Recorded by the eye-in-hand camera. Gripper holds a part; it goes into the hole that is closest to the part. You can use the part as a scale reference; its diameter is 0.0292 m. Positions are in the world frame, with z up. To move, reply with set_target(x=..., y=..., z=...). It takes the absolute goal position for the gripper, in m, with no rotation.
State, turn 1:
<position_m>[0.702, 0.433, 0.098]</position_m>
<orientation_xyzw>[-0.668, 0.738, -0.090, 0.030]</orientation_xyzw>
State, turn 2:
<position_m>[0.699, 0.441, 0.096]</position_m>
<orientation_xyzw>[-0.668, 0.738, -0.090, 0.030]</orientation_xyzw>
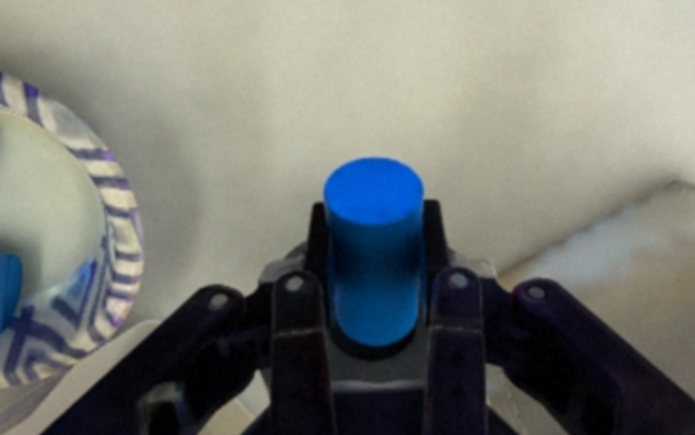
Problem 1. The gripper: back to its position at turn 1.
set_target(x=0.702, y=0.433, z=0.098)

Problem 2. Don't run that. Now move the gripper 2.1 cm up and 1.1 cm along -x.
set_target(x=0.688, y=0.441, z=0.117)
